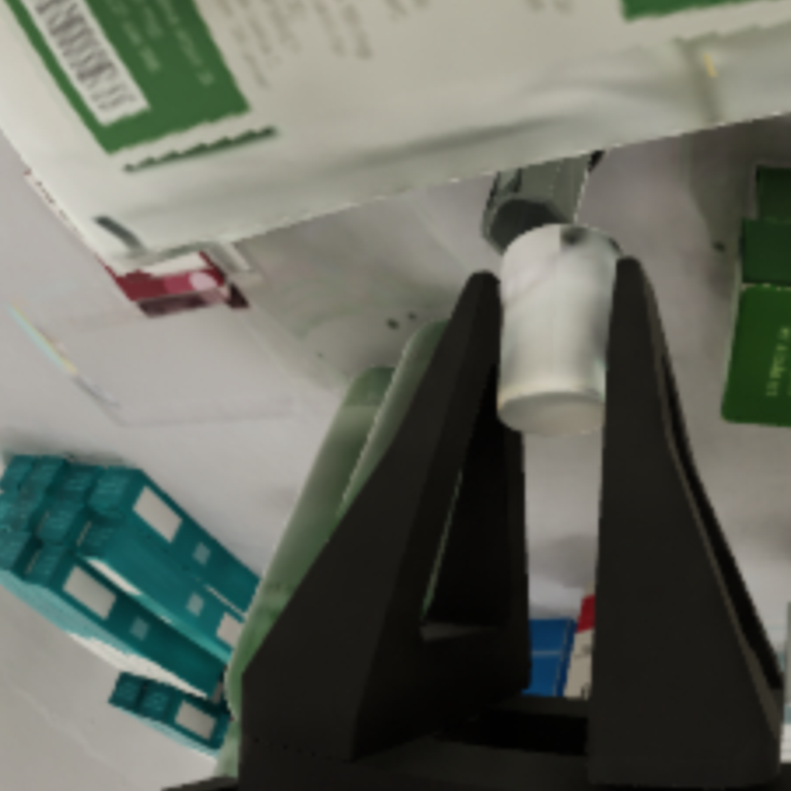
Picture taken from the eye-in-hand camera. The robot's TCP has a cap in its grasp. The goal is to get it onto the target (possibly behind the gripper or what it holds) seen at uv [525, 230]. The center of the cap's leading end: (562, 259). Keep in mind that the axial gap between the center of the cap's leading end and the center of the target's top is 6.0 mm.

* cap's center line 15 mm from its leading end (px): (558, 334)
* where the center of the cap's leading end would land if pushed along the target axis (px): (569, 237)
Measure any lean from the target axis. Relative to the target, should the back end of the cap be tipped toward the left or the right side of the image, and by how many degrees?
Toward the left side, 10 degrees
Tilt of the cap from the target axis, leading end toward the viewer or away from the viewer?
toward
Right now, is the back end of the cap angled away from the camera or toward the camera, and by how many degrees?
Away from the camera, 11 degrees
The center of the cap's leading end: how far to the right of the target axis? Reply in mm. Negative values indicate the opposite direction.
7.9
